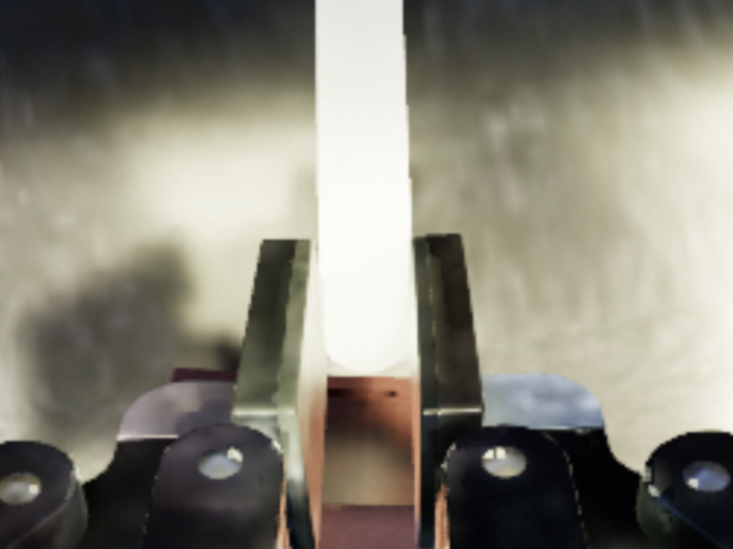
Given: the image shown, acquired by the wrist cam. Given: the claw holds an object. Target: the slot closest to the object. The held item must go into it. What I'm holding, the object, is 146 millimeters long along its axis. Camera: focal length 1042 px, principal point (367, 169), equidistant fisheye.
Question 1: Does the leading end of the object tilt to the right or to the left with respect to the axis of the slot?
right

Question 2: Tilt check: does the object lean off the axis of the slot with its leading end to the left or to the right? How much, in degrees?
right, 5.9°

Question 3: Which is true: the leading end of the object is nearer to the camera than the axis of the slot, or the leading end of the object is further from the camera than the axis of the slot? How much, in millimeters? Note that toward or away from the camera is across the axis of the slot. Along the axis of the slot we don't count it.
nearer, 3.9 mm
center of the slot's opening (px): (353, 393)
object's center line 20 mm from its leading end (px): (363, 245)
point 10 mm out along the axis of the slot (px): (357, 338)
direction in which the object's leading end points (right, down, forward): [0.05, 0.90, 0.43]
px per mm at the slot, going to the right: 6.9
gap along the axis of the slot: 7.5 mm
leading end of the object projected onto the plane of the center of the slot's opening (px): (367, 411)
